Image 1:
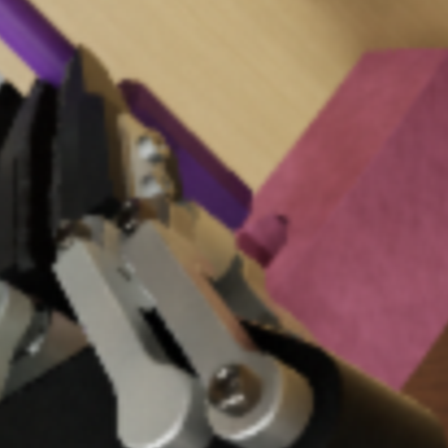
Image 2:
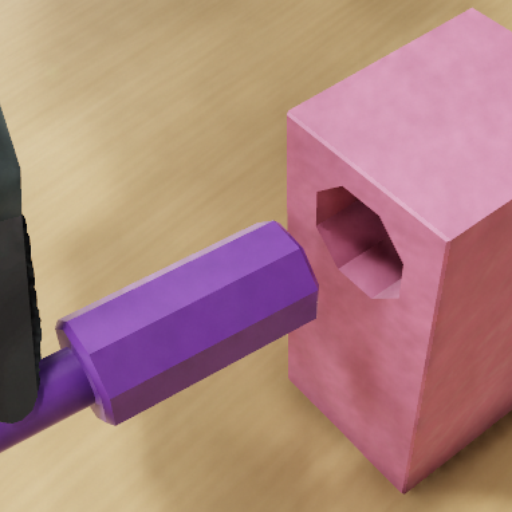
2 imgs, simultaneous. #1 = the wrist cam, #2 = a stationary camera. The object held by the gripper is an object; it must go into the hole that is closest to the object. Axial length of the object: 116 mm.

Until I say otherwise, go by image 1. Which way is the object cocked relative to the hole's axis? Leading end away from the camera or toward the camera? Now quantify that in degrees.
Away, 5.3°
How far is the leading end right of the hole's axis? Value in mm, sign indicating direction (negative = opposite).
0
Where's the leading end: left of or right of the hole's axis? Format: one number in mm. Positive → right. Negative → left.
0
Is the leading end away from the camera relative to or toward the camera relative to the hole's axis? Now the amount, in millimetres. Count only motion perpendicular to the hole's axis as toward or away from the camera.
Toward, 3 mm
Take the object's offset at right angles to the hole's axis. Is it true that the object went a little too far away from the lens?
No
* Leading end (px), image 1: (223, 221)
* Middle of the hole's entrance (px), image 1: (252, 250)
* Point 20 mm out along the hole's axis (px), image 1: (196, 197)
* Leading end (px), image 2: (291, 267)
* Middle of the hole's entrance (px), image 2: (357, 244)
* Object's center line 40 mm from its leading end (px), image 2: (80, 375)
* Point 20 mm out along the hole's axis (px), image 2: (267, 302)
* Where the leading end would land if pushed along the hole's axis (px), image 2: (345, 233)
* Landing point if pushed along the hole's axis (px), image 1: (258, 253)
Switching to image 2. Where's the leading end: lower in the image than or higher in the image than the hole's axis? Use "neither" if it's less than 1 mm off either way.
Higher
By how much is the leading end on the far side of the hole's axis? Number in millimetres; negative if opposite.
+1
